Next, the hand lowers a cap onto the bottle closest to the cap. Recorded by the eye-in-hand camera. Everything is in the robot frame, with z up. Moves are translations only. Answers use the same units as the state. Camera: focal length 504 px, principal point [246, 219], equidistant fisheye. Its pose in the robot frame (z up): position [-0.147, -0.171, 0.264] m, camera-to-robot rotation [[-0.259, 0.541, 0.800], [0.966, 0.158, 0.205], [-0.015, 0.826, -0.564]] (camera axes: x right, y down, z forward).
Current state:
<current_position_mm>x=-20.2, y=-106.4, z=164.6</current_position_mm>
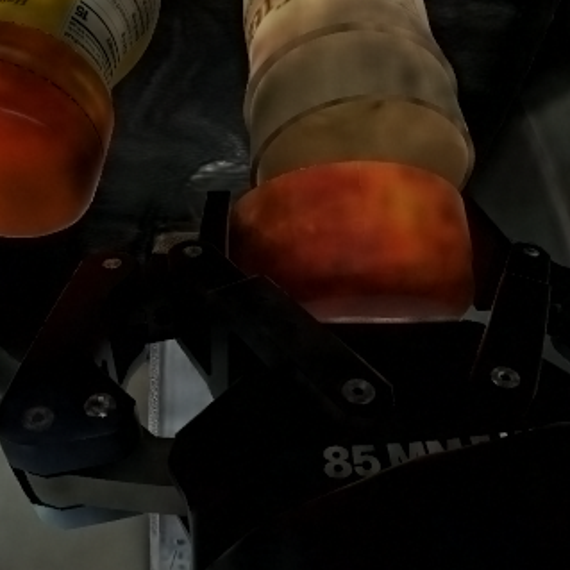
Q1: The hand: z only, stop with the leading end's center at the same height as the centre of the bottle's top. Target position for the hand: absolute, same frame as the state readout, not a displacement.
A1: x=-20.2, y=-106.4, z=157.1

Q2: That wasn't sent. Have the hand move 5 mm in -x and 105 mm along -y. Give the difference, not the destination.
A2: x=-5.0, y=-105.0, z=0.0
